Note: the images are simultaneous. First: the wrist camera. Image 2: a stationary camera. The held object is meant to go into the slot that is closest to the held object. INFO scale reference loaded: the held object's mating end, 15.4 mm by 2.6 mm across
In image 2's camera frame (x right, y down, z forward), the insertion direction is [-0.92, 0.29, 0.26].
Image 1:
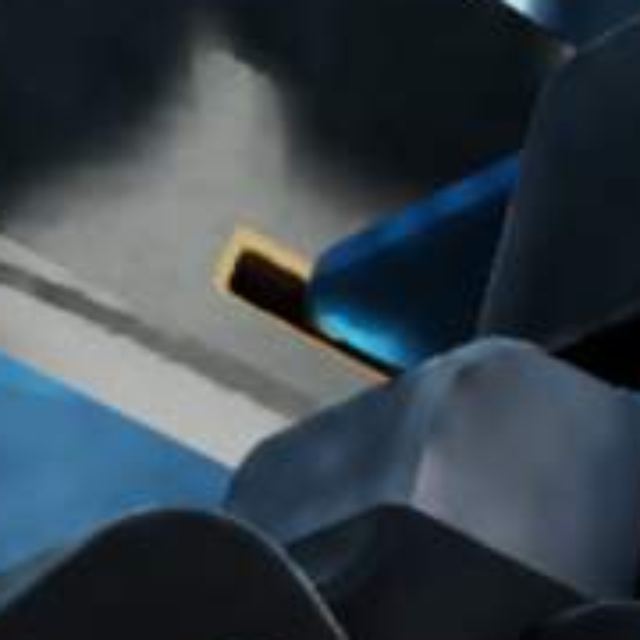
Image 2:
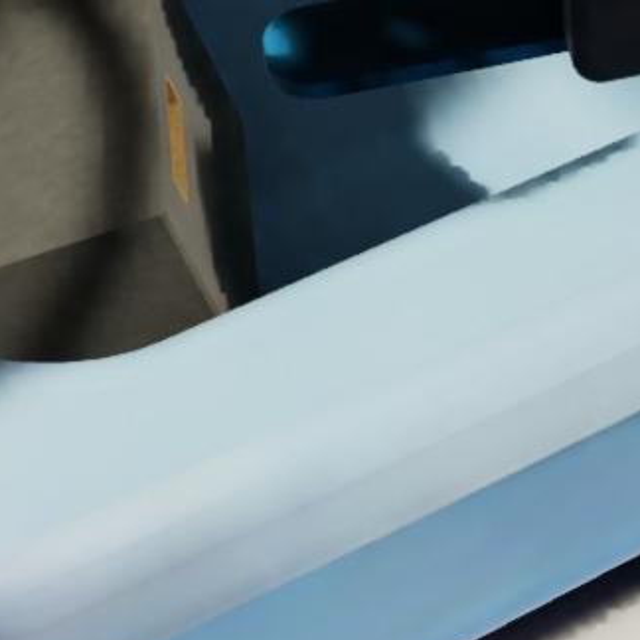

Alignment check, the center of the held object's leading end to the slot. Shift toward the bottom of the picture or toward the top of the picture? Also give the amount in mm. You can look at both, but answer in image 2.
Down, 5 mm

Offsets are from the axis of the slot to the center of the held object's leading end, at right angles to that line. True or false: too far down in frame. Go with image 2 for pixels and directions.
False

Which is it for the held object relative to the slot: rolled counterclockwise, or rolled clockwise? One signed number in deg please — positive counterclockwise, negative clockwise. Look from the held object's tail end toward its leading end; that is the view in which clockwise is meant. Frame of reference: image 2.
-1.0

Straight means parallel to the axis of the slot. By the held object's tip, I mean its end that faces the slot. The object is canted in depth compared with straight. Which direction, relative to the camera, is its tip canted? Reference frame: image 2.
Toward the camera

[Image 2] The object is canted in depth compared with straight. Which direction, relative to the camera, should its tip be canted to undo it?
Away from the camera
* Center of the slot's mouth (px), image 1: (332, 313)
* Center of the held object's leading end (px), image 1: (368, 336)
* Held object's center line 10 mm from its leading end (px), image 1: (454, 295)
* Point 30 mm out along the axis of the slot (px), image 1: (585, 300)
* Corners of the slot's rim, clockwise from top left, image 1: (247, 232), (434, 336), (413, 392), (224, 290)
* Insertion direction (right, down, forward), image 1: [-0.56, 0.07, 0.82]
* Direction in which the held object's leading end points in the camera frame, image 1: [-0.57, 0.31, 0.76]
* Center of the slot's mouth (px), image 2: (176, 137)
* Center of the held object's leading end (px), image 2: (264, 60)
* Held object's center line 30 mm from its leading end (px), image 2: (516, 12)
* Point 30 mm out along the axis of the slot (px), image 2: (416, 58)
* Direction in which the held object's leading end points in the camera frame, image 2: [-0.98, 0.18, 0.05]
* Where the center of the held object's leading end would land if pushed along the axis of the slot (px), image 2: (163, 94)
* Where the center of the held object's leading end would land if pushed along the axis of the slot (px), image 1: (270, 340)
